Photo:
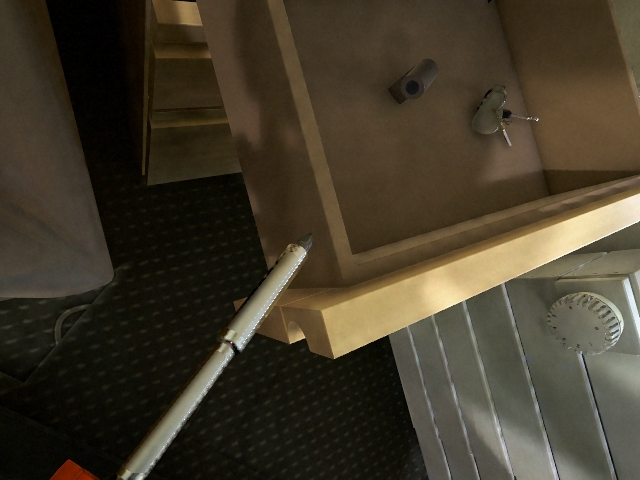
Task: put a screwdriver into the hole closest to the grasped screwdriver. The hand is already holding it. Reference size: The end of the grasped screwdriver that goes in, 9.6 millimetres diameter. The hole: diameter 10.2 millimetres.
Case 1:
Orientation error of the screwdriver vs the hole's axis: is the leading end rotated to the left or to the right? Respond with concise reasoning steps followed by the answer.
Leading end at (312, 233)
50 mm back along its center line: (245, 322)
If it were straight, that would be at (240, 323)
The difference has a component of 6.8 px to the right
At about 2.64 px/mm, that's 6.8 / 2.64 = 2.6 mm
Its tail end leans asin(2.6 / 50) = 3° that way, so its leading end points to the left
Answer: left
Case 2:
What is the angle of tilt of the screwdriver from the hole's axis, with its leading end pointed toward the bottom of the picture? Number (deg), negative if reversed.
3
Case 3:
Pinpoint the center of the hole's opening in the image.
(412, 87)
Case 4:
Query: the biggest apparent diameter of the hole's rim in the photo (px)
15 px
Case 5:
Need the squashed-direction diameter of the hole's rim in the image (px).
14 px
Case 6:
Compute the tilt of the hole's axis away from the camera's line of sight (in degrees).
28°
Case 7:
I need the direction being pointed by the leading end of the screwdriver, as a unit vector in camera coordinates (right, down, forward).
[0.44, -0.62, 0.65]
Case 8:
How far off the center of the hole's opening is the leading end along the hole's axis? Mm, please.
160.5 mm
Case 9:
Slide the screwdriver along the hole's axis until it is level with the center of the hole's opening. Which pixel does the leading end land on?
(426, 87)
